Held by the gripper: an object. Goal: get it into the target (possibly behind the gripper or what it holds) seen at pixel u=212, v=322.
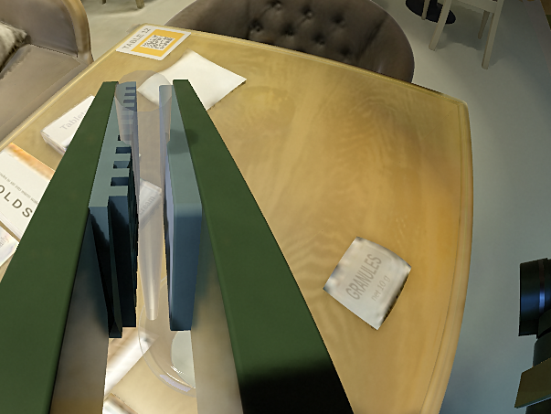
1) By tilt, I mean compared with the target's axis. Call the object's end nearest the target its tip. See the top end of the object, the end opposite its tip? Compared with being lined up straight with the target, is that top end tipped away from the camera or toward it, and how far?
Toward the camera, 12.2 degrees.
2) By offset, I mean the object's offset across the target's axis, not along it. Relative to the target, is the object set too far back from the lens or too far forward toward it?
Too far back from the lens, 12.3 mm.
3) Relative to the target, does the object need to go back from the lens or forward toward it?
Forward toward the lens, 12.3 mm.
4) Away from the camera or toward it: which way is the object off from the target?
away
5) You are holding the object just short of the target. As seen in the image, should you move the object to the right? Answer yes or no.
Yes
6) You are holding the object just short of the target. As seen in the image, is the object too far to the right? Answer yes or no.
No
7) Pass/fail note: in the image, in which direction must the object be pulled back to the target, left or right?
Right
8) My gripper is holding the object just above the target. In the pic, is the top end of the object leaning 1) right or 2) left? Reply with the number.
1
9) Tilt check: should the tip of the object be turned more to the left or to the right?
right
